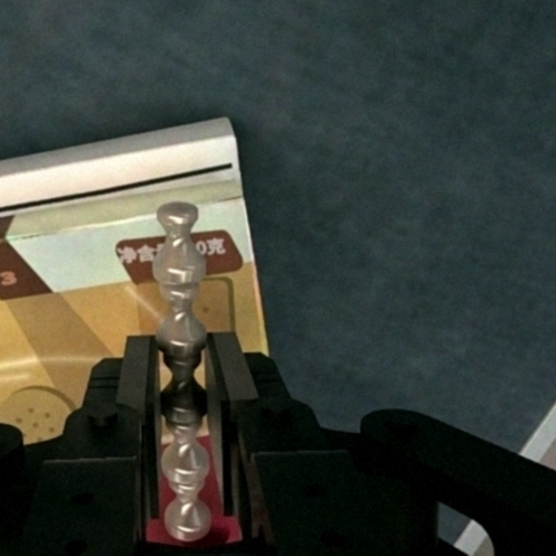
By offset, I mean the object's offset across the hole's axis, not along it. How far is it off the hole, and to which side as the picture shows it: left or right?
4 mm to the left
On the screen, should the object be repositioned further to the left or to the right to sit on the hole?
It should be repositioned further to the right.
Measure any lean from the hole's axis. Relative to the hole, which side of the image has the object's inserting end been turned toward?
Left
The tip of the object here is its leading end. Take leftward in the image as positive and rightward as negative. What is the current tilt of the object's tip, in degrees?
8.2°
